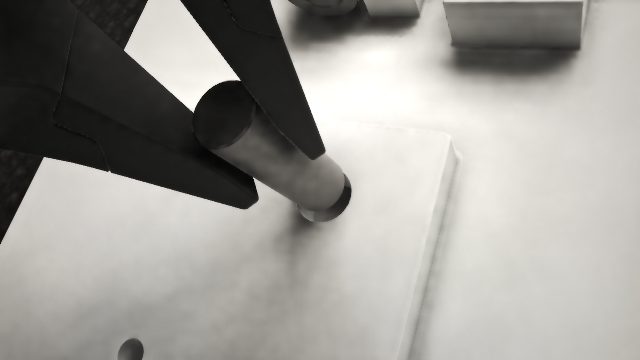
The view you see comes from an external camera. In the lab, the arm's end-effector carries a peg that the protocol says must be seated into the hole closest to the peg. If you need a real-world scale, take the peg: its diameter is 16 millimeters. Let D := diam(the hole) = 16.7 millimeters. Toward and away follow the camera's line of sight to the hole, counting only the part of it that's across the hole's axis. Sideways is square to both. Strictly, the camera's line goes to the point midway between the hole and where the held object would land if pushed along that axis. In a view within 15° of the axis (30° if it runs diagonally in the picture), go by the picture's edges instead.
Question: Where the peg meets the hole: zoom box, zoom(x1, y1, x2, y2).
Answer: zoom(210, 20, 470, 280)
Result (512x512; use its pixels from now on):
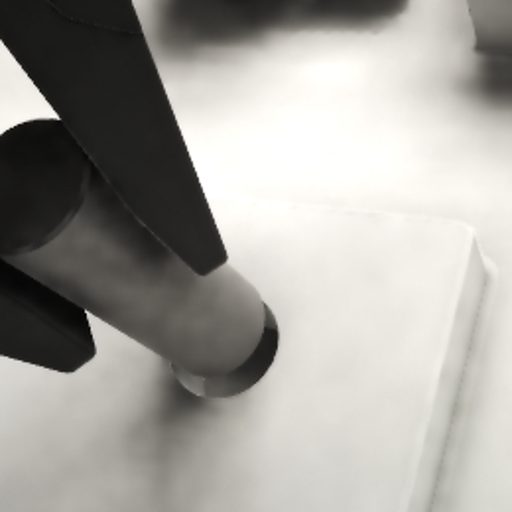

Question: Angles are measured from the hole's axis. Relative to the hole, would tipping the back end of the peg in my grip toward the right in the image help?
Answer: Yes

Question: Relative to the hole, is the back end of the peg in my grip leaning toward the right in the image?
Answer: No

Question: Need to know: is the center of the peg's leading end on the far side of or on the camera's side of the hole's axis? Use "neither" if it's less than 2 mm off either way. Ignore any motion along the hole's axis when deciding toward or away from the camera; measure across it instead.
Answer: neither

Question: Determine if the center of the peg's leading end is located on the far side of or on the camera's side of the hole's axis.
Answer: Far side

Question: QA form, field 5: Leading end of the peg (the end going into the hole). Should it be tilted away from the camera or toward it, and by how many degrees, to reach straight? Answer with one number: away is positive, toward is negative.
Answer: -2°
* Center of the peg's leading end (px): (215, 324)
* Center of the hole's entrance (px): (223, 343)
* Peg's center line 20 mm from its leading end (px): (151, 277)
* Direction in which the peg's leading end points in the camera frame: [0.41, 0.31, 0.86]
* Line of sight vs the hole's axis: 31°
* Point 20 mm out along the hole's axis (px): (170, 285)
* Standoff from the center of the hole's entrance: 3 mm
